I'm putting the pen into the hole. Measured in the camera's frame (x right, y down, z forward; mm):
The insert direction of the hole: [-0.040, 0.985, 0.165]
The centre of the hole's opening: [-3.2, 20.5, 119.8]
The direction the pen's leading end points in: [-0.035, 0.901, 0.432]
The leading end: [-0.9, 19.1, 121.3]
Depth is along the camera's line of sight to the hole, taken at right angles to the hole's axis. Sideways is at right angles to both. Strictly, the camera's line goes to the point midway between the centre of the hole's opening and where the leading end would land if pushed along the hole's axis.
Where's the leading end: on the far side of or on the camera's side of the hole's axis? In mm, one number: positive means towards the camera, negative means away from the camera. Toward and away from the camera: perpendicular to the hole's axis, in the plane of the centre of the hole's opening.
-1.7
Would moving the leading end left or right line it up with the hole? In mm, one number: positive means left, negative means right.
+2.3
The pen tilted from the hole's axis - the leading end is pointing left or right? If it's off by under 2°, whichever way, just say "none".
none
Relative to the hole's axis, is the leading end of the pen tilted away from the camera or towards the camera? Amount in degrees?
Away, 16°
